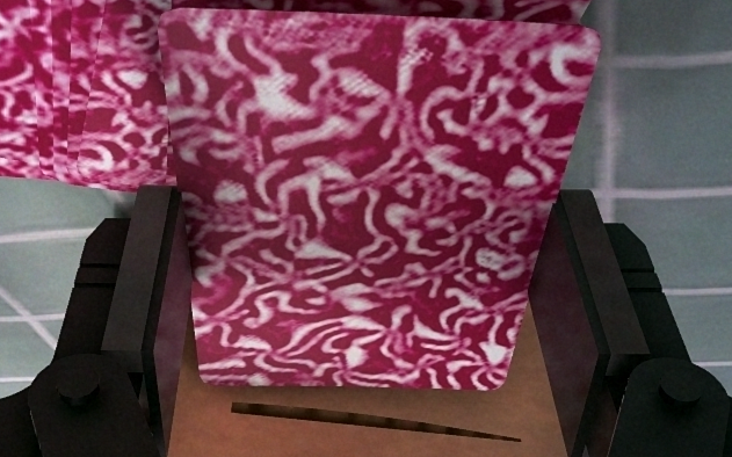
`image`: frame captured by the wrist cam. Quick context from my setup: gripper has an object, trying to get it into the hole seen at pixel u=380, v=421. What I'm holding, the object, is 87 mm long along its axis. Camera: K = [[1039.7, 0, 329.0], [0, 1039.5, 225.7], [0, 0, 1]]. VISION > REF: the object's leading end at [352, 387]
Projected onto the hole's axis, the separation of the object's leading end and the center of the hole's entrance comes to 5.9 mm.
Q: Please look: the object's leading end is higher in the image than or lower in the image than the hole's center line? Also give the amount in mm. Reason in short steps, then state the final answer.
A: Leading end at [352, 387], hole at [380, 421]
Gap along the axis ≈ 5.9 mm
Pushed straight in, it lands at [343, 397]
Its miss has a component of 20.3 px toward the top of the picture
Scale that way ≈ 4.96 px/mm
Offset = 20.3 / 4.96 = 4.1 mm
=> higher, 4.1 mm
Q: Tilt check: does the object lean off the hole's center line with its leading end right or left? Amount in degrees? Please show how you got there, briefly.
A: Leading end at [352, 387]
50 mm back along its center line: [365, 210]
If it were straight, that would be at [443, 267]
The difference has a component of 71.9 px left
At about 6.42 px/mm, that's 71.9 / 6.42 = 11.2 mm
Its rear end leans asin(11.2 / 50) = 13° that way, so its leading end points right
=> right, 13°
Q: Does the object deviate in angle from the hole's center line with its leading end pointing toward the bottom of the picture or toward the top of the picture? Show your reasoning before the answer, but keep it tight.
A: Leading end at [352, 387]
50 mm back along its center line: [365, 210]
If it were straight, that would be at [443, 267]
The difference has a component of 55.0 px toward the top of the picture
At about 5.83 px/mm, that's 55.0 / 5.83 = 9.4 mm
Its rear end leans asin(9.4 / 50) = 11° that way, so its leading end points toward the bottom of the picture
=> down
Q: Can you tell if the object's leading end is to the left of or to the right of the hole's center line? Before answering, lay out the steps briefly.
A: Leading end at [352, 387], hole at [380, 421]
Gap along the axis ≈ 5.9 mm
Pushed straight in, it lands at [343, 397]
Its miss has a component of 36.4 px left
Scale that way ≈ 5.01 px/mm
Offset = 36.4 / 5.01 = 7.3 mm
=> left
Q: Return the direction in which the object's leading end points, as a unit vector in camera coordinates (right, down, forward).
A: [-0.02, 0.65, 0.76]
